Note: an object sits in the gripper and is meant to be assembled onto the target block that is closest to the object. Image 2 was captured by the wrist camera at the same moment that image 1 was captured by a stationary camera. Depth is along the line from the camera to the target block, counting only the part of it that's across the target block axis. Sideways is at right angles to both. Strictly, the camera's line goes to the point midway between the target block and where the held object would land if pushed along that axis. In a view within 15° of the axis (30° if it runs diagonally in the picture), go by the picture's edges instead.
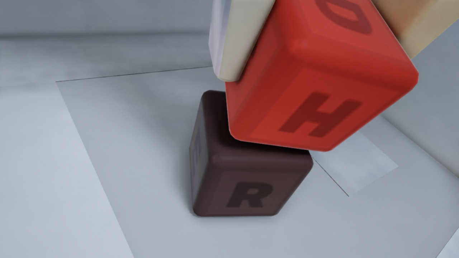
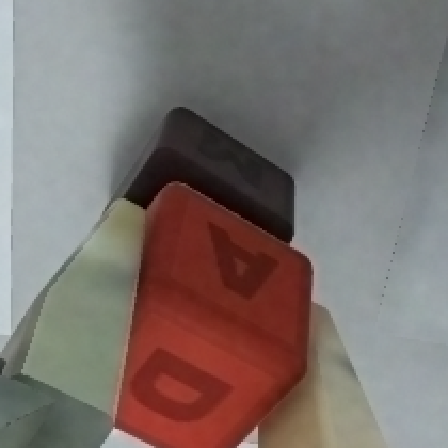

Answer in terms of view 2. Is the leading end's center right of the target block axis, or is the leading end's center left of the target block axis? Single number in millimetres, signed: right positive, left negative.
3.9
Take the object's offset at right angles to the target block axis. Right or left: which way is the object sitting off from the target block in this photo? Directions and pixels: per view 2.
right
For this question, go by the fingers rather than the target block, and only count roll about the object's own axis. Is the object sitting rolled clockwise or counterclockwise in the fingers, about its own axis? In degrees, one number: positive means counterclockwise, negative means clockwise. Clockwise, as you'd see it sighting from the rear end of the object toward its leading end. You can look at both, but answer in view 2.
-1
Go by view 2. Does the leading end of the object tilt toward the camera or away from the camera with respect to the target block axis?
Toward
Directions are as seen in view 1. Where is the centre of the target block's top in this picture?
[256, 121]
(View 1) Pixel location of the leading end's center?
[272, 105]
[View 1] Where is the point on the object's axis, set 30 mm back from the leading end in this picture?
[331, 28]
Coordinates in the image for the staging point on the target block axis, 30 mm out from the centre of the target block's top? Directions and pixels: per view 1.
[294, 37]
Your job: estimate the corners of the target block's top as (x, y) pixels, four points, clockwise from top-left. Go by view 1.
[205, 86], [286, 97], [316, 162], [214, 157]
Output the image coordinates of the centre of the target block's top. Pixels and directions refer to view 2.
[185, 254]
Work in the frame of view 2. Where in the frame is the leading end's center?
[201, 270]
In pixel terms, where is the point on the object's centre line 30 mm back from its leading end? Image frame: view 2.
[181, 373]
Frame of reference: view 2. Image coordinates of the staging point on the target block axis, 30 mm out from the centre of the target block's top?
[168, 324]
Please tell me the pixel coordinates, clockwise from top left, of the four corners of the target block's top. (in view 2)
[159, 151], [294, 236], [209, 349], [79, 272]
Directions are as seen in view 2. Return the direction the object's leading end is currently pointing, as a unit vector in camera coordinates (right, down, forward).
[0.05, -0.58, 0.82]
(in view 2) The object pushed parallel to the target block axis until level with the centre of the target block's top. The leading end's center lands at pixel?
[204, 257]
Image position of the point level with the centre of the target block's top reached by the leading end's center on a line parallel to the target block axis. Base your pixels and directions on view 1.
[265, 119]
